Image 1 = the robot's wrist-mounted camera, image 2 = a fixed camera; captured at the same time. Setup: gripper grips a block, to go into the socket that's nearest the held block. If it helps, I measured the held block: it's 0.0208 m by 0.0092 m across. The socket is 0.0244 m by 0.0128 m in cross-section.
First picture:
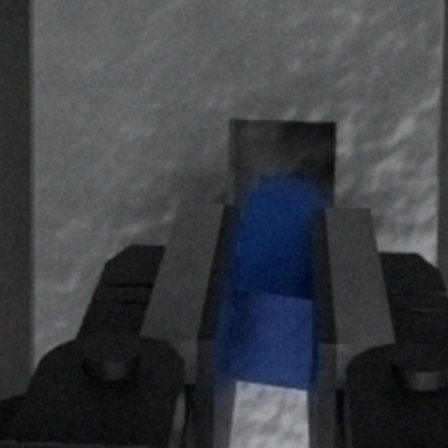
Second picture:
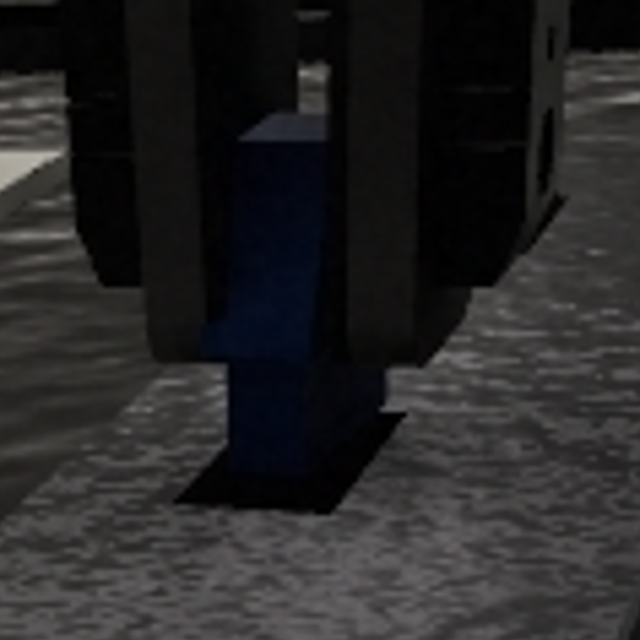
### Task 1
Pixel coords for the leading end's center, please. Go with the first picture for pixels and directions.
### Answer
(276, 250)

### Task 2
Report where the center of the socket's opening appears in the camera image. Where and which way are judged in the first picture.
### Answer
(280, 219)

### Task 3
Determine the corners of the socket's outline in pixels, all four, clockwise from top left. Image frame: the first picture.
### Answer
(228, 118), (336, 121), (332, 319), (226, 315)

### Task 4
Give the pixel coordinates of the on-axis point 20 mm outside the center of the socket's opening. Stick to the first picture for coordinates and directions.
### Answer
(274, 285)

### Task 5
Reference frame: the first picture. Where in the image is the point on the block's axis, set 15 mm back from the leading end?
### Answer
(273, 299)

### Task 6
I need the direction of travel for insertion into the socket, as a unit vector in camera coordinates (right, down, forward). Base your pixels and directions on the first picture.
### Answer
[0.06, -0.11, 0.99]

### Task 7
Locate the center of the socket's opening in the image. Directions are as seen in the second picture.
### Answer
(293, 457)

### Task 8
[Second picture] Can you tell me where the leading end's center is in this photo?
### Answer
(310, 436)

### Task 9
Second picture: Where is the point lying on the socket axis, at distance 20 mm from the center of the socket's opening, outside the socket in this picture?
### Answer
(292, 214)

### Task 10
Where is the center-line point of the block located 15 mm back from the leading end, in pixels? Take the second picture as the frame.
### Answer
(306, 258)

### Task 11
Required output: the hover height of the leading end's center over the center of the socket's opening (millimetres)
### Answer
0.6 mm

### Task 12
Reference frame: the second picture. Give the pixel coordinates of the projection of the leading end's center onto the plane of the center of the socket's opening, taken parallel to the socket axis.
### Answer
(310, 442)

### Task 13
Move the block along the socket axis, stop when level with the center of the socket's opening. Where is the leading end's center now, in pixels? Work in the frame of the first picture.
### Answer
(276, 248)

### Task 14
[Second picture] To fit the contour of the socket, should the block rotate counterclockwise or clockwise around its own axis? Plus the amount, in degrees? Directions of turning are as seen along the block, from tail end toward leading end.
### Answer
counterclockwise, 7°

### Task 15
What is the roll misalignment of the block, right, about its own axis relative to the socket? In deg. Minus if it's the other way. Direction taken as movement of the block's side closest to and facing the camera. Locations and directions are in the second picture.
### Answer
-7

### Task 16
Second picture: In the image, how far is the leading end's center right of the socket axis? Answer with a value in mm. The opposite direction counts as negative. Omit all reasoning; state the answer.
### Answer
1.4

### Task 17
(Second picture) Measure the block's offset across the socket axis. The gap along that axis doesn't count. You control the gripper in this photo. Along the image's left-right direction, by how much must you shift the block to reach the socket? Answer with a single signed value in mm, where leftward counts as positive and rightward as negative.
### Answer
+1.4 mm

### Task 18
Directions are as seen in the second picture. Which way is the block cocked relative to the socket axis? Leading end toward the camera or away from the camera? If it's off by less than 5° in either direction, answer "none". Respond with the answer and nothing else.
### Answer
none

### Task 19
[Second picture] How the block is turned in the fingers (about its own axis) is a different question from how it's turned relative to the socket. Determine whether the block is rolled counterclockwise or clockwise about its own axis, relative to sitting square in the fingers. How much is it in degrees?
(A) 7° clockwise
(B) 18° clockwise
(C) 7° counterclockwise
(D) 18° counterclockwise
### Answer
A

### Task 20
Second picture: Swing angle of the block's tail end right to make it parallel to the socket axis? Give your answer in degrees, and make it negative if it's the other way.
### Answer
1
